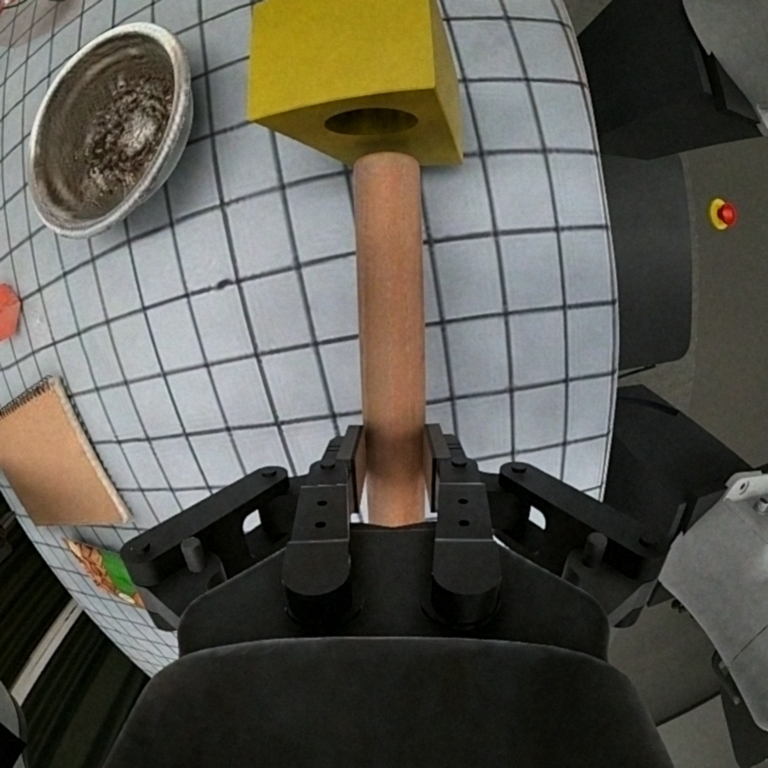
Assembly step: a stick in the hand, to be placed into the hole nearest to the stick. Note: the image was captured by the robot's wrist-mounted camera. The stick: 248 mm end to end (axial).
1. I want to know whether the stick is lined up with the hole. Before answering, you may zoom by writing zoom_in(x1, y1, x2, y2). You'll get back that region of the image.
zoom_in(210, 40, 570, 400)
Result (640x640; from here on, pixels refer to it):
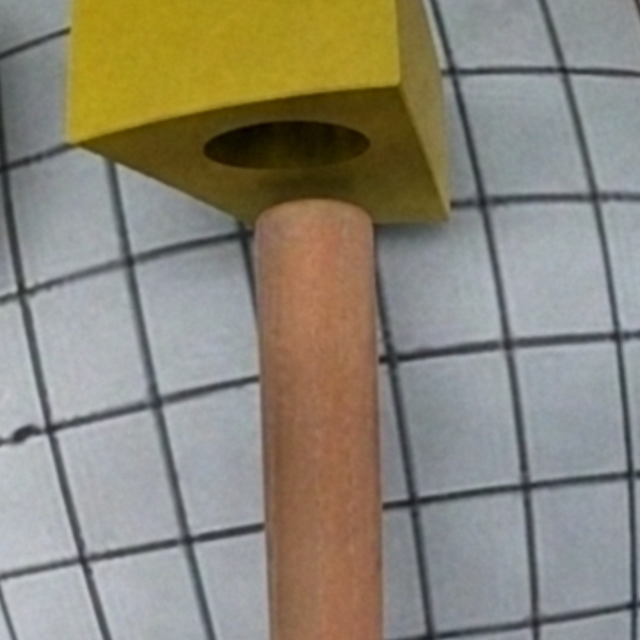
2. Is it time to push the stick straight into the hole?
Not yet. Tilt the stick's back end 8 deg away from the camera, pivoting on its leading end. Shift the stick 5 mm left and 27 mm toward the camera. Then guide it straight in.
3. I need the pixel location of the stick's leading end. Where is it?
(312,213)
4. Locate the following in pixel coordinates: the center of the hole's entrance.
(286,147)
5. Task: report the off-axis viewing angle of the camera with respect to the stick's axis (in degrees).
68 deg
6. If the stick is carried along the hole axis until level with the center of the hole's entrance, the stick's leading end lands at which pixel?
(311,182)
